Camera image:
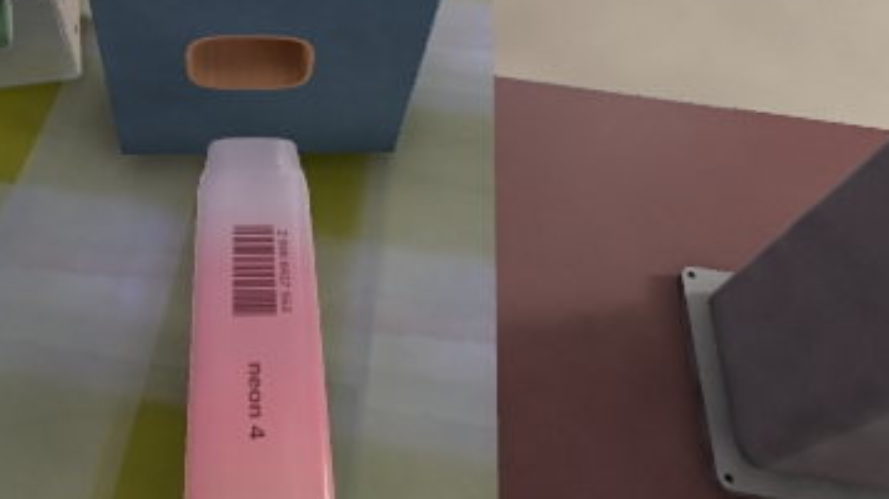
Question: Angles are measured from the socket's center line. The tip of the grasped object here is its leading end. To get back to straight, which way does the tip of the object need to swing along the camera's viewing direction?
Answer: Toward the camera

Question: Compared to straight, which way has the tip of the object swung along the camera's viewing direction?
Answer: Away from the camera

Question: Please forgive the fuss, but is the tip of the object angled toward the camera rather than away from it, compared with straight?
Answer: No
